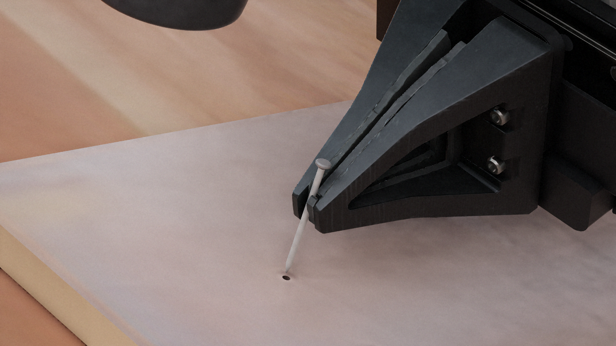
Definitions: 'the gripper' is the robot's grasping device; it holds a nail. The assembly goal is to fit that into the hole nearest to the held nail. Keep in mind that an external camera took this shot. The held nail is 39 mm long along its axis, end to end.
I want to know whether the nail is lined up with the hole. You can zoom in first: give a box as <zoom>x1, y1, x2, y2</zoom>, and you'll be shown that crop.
<zoom>250, 180, 360, 290</zoom>
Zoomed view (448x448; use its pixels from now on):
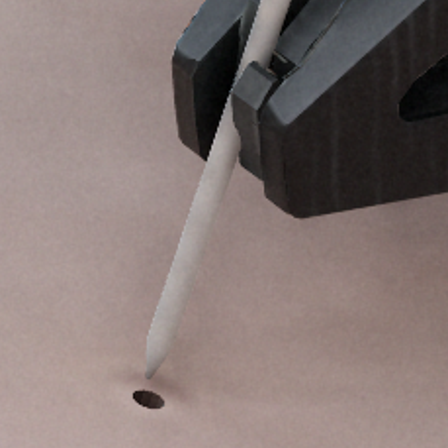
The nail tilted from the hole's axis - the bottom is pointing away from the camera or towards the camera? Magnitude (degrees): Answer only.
away, 1°
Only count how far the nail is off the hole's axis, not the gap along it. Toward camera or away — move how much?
2.2 mm toward the camera.
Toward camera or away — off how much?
2.2 mm away from the camera.
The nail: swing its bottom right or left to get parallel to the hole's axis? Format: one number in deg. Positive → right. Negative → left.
0
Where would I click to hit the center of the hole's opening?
(148, 399)
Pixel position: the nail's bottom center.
(148, 377)
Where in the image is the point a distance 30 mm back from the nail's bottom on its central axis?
(267, 27)
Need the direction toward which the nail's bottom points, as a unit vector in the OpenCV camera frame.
[-0.29, 0.85, 0.45]
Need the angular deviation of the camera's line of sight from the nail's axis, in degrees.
60°
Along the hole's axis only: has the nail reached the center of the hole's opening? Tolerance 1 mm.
yes
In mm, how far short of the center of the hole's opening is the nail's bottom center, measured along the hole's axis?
0.5 mm
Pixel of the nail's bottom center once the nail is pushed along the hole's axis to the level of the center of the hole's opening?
(146, 383)
